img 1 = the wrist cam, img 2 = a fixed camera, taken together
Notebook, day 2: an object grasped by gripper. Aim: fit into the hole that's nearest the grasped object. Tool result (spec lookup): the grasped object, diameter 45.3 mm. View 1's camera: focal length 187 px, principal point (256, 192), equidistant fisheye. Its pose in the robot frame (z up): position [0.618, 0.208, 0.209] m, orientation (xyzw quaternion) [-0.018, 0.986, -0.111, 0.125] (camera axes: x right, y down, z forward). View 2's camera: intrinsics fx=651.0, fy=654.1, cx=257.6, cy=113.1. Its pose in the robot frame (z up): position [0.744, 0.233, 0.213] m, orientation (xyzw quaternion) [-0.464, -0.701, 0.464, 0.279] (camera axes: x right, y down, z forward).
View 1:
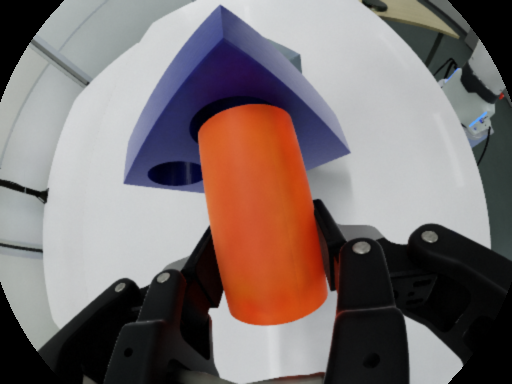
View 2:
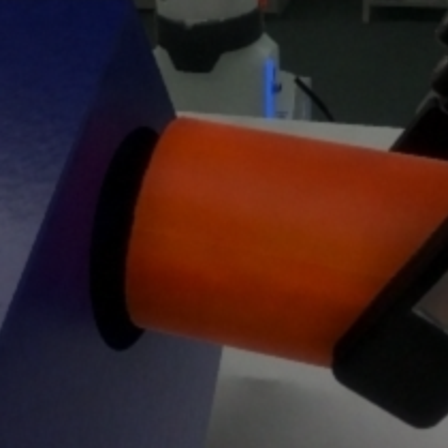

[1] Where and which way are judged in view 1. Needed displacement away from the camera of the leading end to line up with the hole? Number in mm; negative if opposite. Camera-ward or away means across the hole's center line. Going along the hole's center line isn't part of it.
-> 2.4

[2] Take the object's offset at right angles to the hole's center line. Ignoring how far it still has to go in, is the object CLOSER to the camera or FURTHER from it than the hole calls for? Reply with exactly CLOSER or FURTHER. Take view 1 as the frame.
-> CLOSER

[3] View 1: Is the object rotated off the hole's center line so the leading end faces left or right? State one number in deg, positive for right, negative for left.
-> -2

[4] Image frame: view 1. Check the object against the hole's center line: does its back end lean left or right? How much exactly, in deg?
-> 2° right

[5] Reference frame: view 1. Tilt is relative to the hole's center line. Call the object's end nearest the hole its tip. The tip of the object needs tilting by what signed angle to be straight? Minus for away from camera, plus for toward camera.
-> -7°

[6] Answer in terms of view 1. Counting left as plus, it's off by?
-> -4.4 mm

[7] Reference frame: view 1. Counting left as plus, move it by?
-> 4.4 mm
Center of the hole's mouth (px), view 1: (235, 128)
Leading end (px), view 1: (245, 131)
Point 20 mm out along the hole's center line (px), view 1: (240, 164)
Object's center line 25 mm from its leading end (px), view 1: (255, 180)
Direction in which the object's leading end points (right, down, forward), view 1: [-0.19, -0.97, 0.14]
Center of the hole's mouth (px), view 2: (138, 235)
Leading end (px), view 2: (163, 218)
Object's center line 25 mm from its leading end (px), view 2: (275, 240)
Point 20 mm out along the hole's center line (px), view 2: (229, 243)
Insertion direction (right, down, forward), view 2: [-0.98, -0.05, 0.20]
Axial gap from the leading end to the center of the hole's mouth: 4.0 mm
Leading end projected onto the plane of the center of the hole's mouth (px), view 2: (145, 217)
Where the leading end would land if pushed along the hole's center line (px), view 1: (244, 124)
